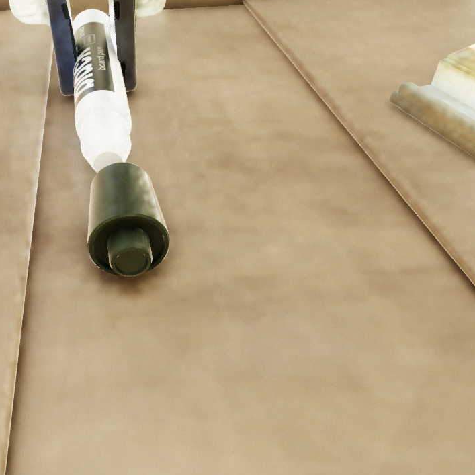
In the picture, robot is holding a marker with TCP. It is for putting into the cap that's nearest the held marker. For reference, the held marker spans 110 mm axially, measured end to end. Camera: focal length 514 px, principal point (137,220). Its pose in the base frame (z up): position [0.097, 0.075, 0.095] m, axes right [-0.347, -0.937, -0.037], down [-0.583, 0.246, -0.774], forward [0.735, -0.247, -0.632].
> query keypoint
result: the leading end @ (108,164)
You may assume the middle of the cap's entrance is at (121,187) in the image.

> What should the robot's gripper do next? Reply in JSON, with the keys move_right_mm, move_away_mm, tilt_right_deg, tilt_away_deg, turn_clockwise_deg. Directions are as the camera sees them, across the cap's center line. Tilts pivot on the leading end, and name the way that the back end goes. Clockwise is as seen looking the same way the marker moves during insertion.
{"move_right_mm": 2.7, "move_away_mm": -0.2, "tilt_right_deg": 0, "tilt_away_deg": 0, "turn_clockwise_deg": 0}

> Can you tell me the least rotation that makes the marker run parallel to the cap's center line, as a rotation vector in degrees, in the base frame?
[0, 0, 0]

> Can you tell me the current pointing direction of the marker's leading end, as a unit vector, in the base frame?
[-0.97, 0.25, 0.01]

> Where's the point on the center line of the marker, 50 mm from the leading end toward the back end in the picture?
(99,87)

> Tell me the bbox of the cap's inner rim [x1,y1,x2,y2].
[92, 162, 149, 210]

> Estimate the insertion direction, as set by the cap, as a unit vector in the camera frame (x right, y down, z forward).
[0.10, 0.62, -0.77]

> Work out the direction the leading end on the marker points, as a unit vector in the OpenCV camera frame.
[0.11, 0.62, -0.78]

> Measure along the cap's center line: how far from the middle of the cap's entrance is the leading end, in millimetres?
11.5 mm

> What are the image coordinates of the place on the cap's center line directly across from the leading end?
(117,162)

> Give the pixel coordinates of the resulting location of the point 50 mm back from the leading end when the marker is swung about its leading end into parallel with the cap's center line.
(100,86)

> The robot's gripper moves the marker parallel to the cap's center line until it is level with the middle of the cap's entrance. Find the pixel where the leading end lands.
(110,189)

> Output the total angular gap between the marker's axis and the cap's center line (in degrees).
1 degree
